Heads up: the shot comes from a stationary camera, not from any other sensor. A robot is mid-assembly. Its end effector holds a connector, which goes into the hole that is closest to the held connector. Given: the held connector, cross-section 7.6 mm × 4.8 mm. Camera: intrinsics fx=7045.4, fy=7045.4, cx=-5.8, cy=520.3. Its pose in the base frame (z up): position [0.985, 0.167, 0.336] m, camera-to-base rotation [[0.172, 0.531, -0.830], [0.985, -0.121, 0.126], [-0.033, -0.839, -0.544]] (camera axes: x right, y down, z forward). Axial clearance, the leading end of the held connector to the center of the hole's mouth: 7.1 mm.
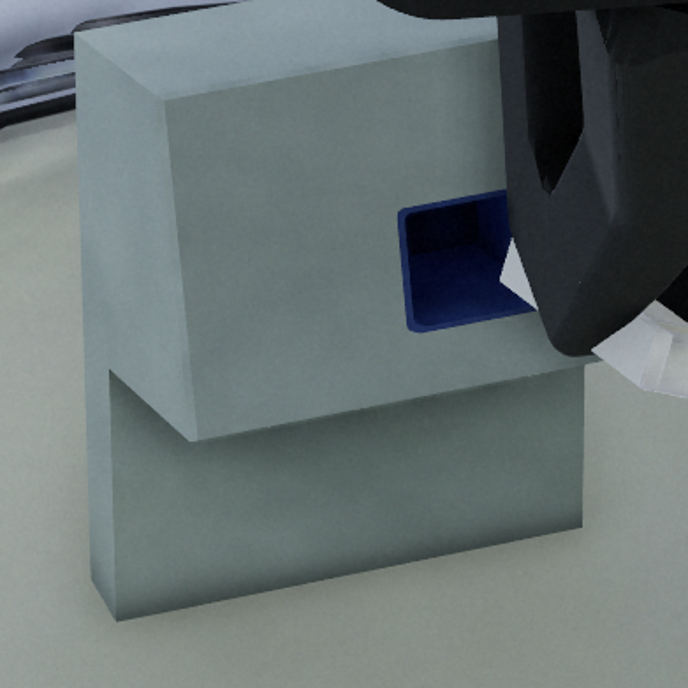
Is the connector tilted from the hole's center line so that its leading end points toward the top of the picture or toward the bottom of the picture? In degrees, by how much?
Up, 0.4°
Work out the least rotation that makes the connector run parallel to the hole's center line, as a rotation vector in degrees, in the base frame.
[0, 0, 0]
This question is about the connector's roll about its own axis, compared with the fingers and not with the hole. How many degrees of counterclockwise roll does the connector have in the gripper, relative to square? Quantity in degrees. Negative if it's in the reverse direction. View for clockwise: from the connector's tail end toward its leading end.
-15.9
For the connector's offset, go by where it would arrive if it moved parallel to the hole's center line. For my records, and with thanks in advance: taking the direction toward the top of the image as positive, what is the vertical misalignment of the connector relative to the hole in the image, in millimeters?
+1 mm
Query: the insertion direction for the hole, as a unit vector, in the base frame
[-0.96, -0.13, -0.24]
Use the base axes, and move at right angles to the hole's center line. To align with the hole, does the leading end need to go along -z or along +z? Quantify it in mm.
-z, 1 mm
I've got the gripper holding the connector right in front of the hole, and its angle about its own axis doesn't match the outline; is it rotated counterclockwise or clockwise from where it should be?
It's rotated 22.0° clockwise from where it should be.
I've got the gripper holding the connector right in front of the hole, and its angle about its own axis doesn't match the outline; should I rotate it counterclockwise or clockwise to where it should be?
Rotate it 22.0° counterclockwise.
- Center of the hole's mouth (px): [482, 257]
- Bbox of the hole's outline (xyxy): [404, 186, 559, 328]
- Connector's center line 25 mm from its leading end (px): [663, 348]
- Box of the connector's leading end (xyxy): [500, 226, 594, 299]
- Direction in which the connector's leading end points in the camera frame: [-0.28, -0.30, 0.91]
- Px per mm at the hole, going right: 11.6
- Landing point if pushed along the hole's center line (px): [517, 240]
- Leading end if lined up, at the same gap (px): [512, 280]
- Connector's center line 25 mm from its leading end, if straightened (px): [663, 346]
